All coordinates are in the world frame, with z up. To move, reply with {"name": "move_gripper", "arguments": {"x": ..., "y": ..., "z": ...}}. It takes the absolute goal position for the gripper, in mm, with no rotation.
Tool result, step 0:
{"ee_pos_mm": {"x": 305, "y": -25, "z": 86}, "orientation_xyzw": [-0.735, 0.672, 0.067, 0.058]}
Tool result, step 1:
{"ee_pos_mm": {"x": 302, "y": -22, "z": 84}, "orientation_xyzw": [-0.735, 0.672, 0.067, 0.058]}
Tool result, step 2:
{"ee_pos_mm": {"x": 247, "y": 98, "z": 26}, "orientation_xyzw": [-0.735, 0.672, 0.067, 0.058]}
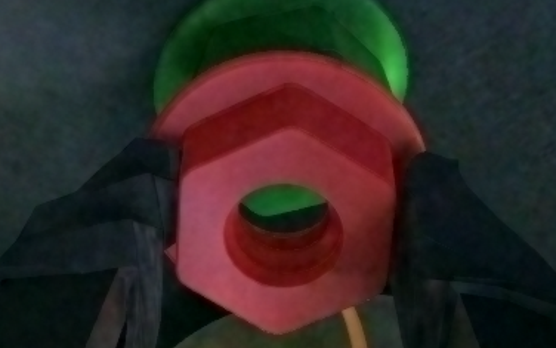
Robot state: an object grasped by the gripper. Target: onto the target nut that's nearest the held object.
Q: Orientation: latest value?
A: [-0.735, 0.672, 0.067, 0.058]
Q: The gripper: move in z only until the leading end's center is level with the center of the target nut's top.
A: {"name": "move_gripper", "arguments": {"x": 247, "y": 98, "z": 17}}
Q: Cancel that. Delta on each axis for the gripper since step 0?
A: {"x": -58, "y": 123, "z": -60}
